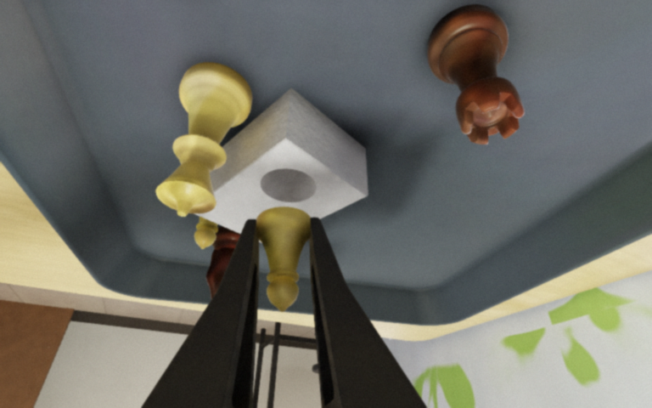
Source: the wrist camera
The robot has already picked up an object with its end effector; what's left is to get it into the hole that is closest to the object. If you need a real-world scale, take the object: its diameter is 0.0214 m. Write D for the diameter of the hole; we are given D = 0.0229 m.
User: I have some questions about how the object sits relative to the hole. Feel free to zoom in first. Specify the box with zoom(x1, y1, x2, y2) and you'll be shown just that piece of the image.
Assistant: zoom(180, 120, 440, 380)
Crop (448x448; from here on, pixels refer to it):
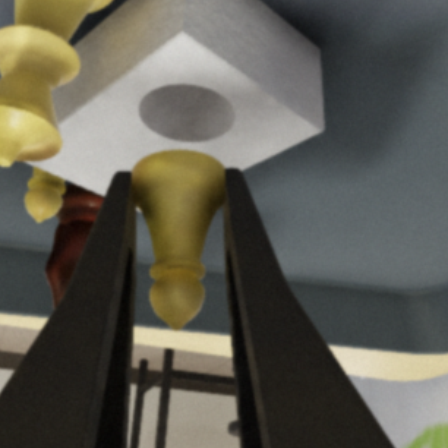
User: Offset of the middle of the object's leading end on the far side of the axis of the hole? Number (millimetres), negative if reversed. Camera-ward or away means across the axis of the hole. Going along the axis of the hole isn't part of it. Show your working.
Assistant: Leading end at (179, 174), hole at (187, 115)
Gap along the axis ≈ 16.6 mm
Pushed straight in, it lands at (185, 114)
Its miss has a component of 0.3 px closer to the camera
Scale that way ≈ 2.5 px/mm
Offset = 0.3 / 2.5 = 0.1 mm
Answer: -0.1
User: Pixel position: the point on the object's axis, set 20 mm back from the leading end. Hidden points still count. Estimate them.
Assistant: (178, 259)
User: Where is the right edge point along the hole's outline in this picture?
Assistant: (235, 120)
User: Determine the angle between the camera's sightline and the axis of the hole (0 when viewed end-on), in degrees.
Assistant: 54
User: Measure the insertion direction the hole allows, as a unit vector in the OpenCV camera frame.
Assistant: [0.02, -0.83, 0.56]
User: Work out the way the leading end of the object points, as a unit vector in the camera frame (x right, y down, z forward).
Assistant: [-0.05, -0.83, 0.56]
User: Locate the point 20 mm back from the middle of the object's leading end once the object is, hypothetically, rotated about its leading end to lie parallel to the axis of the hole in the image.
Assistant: (171, 259)
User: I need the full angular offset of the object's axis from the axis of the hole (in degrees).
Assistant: 4
